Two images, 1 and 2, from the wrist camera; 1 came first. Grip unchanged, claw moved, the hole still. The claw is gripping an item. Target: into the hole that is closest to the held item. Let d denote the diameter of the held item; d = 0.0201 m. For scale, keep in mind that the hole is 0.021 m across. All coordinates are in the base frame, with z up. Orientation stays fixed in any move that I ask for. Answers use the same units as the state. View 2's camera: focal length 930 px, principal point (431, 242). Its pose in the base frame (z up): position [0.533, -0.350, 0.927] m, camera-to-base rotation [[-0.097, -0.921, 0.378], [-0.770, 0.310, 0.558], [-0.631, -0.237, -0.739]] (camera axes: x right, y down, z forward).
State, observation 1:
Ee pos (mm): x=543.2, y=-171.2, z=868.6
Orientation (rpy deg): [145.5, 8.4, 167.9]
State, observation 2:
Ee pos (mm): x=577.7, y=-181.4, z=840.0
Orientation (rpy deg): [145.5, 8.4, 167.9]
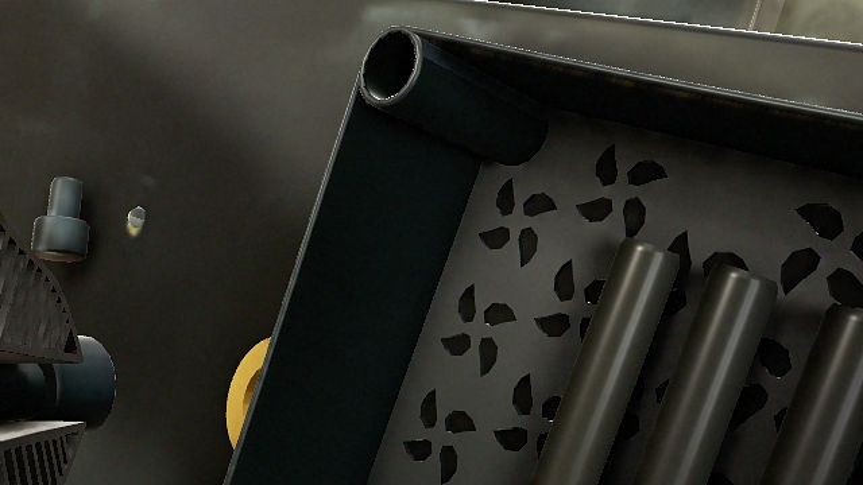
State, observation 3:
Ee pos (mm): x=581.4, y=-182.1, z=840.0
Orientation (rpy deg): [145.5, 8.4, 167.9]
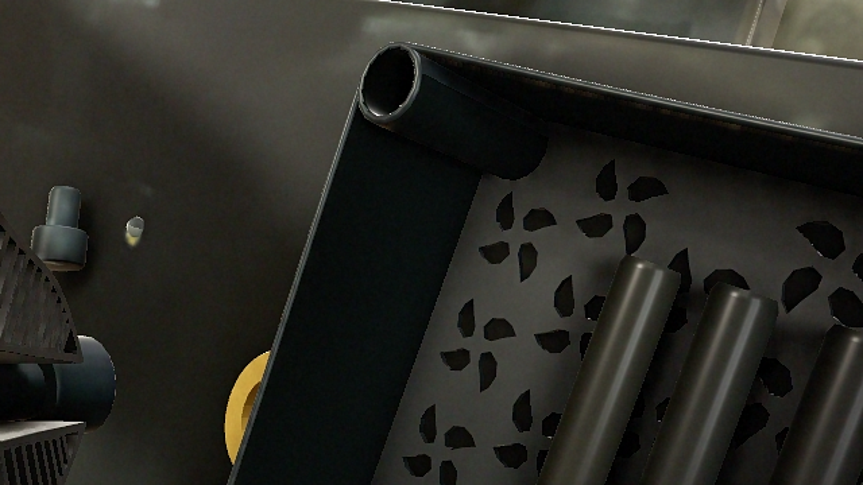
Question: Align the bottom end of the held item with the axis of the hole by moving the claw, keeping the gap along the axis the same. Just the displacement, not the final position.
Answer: x=1.2, y=10.2, z=0.0
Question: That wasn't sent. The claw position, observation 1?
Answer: x=543.2, y=-171.2, z=868.6
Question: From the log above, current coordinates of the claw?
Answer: x=581.4, y=-182.1, z=840.0
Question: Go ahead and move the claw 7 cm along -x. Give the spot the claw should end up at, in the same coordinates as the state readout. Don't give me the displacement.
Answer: x=511.4, y=-182.1, z=840.0
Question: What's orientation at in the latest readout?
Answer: [145.5, 8.4, 167.9]
